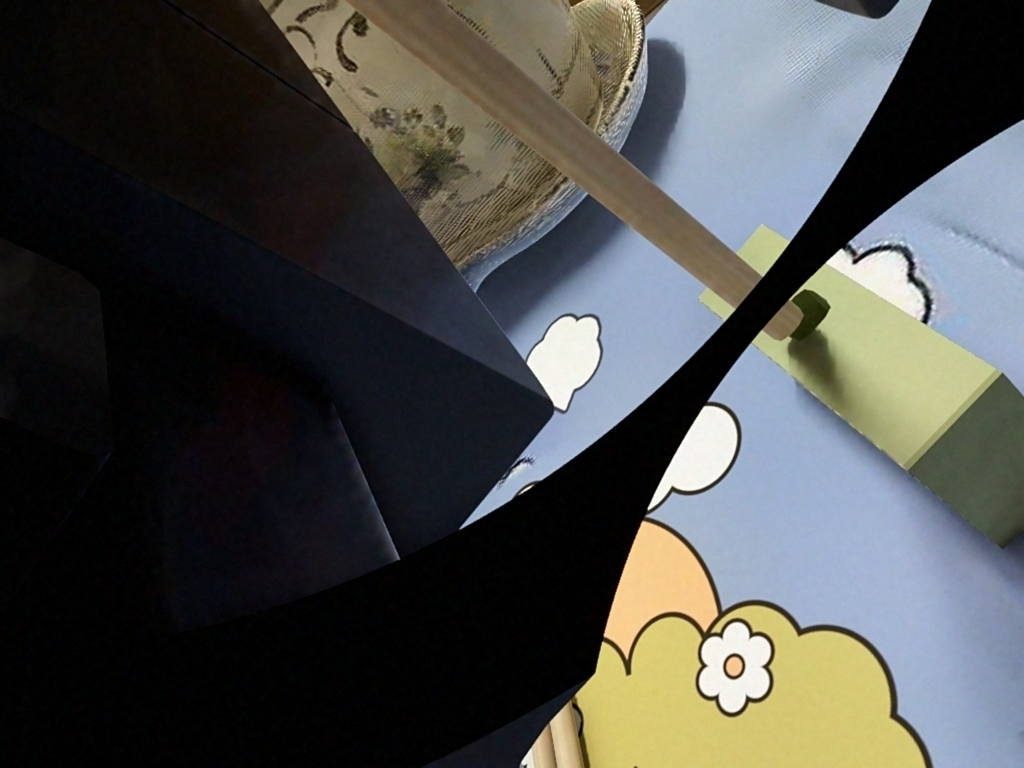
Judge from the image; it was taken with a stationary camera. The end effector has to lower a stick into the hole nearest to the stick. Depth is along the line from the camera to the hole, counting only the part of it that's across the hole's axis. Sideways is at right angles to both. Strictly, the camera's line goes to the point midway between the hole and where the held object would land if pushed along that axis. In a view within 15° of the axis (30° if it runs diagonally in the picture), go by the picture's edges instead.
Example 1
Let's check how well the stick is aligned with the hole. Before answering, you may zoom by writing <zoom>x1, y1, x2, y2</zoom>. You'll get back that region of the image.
<zoom>690, 240, 880, 430</zoom>
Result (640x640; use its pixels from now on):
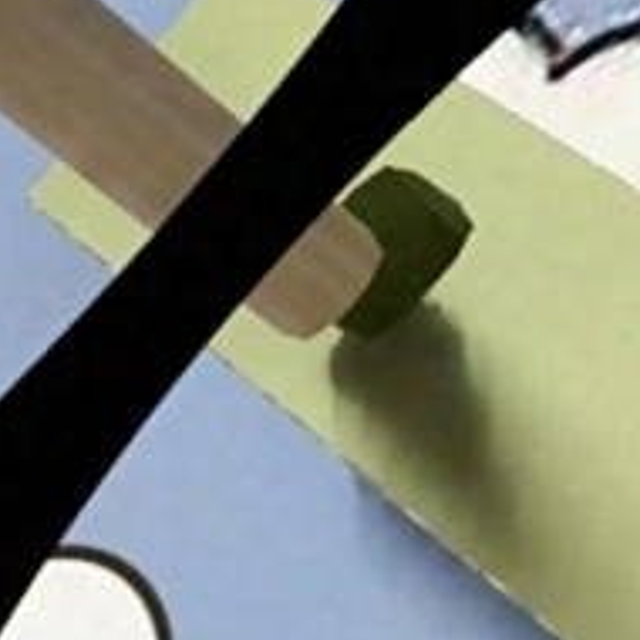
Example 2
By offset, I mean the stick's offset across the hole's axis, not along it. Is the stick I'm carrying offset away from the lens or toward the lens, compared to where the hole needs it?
It's offset toward the lens.
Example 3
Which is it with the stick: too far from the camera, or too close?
Too close to the camera, 3.8 mm.
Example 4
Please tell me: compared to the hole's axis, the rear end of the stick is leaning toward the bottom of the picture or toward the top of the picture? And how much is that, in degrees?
Down, 1°
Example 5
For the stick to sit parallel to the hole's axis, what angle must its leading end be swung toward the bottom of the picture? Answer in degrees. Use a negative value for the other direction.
1
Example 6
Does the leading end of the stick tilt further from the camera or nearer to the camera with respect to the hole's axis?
Further
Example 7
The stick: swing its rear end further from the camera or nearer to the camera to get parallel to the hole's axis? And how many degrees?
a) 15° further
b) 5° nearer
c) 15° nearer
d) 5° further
d
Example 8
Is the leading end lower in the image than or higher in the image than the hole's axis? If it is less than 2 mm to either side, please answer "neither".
Lower
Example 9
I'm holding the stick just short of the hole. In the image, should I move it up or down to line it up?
up
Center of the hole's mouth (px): (378, 251)
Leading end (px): (317, 277)
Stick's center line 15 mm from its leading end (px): (156, 145)
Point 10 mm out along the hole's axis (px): (273, 155)
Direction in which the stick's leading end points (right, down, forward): [0.68, 0.36, 0.64]
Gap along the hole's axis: 0.58 cm
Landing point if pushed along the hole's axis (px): (379, 332)
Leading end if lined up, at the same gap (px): (318, 196)
